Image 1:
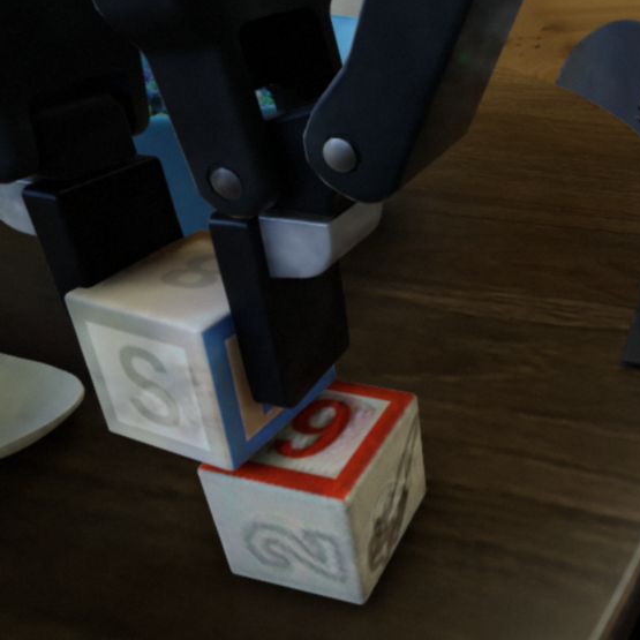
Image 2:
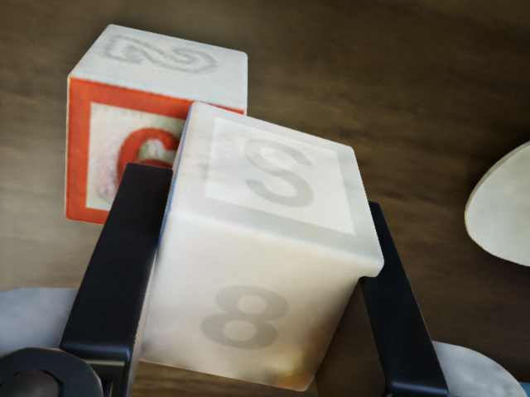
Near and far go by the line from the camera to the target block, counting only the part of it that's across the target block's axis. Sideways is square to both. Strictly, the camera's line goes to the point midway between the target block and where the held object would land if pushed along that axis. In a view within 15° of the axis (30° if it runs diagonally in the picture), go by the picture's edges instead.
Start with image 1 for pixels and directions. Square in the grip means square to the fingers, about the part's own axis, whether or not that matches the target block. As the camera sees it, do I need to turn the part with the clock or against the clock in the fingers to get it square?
against
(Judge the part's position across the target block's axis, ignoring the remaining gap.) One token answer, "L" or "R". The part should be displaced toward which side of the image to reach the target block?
R
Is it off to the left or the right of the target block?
left
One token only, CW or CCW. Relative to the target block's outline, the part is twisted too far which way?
CW
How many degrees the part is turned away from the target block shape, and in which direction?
6° clockwise
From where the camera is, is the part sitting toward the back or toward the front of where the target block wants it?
back
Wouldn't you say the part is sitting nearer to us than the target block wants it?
No
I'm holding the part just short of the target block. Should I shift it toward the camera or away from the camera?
I should shift it toward the camera.
